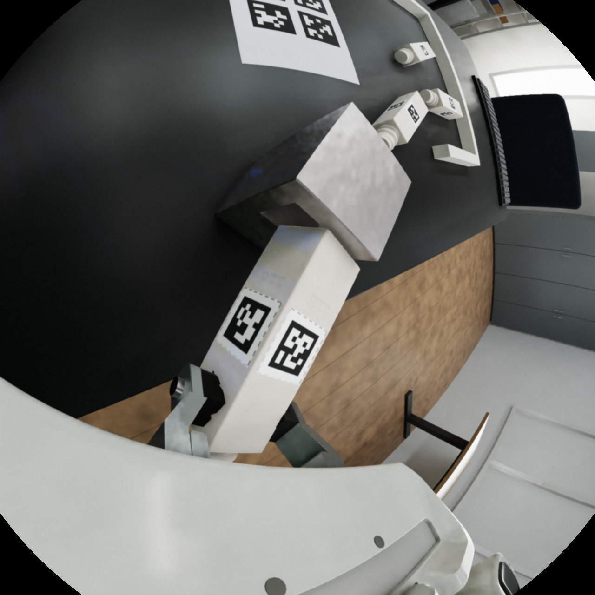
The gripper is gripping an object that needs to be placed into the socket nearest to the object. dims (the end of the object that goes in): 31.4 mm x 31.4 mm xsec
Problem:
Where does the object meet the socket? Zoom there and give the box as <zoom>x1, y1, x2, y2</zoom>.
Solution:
<zoom>170, 130, 470, 430</zoom>
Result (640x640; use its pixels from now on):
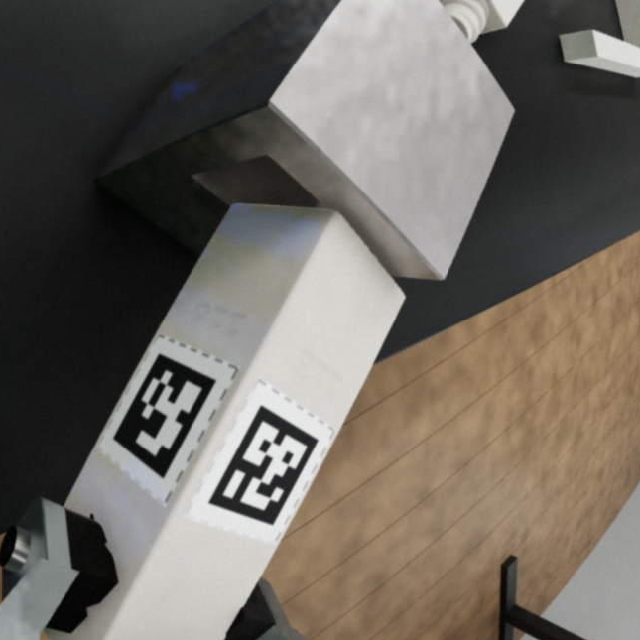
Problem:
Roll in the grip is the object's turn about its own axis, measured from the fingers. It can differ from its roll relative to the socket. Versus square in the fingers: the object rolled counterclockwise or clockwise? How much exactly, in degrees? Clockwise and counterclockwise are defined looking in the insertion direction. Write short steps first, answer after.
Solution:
Across its leading end, its midline runs from (279, 203) to (354, 284)
Square in the fingers, that would run from (271, 204) to (362, 285)
So it's rolled about 10° clockwise
So: 10° clockwise
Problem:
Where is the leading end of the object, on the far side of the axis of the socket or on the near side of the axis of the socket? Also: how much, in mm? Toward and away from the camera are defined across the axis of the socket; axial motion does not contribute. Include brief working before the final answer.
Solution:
Leading end at (320, 247), socket at (278, 212)
Gap along the axis ≈ 1.6 mm
Pushed straight in, it lands at (323, 241)
Its miss has a component of 3.8 px to the far side
Scale that way ≈ 1.66 px/mm
Offset = 3.8 / 1.66 = 2.3 mm
So: 2.3 mm to the far side
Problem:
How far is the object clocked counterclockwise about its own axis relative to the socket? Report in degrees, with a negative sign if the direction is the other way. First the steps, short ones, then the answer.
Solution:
Across its leading end, its midline runs from (279, 203) to (354, 284)
Matched to the socket, that would run from (271, 204) to (362, 285)
So it's rolled about 11° clockwise
So: -11
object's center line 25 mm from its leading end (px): (266, 345)
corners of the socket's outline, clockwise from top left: (190, 175), (267, 154), (375, 255), (286, 252)
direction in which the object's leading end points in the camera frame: [0.47, -0.87, 0.14]
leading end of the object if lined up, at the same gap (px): (275, 217)
